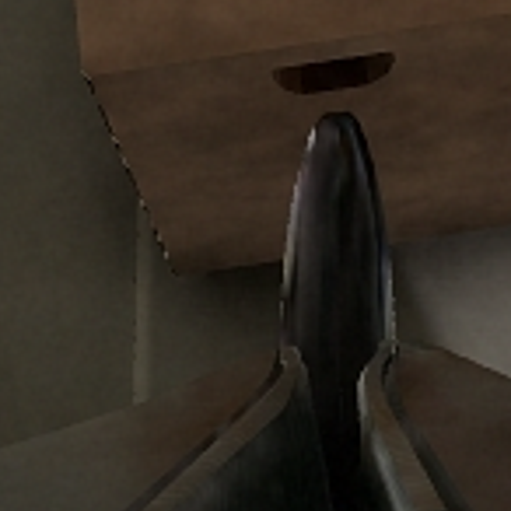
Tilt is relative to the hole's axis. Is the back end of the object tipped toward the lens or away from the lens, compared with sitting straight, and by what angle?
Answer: Toward the lens, 15°

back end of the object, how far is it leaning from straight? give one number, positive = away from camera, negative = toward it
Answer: -15°

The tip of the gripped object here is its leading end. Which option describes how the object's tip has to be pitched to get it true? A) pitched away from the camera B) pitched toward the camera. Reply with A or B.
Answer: B

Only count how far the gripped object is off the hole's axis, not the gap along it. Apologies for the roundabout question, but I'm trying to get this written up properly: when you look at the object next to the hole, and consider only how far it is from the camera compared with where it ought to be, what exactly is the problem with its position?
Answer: It's too far from the camera

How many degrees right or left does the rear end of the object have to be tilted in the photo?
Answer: 7° right.
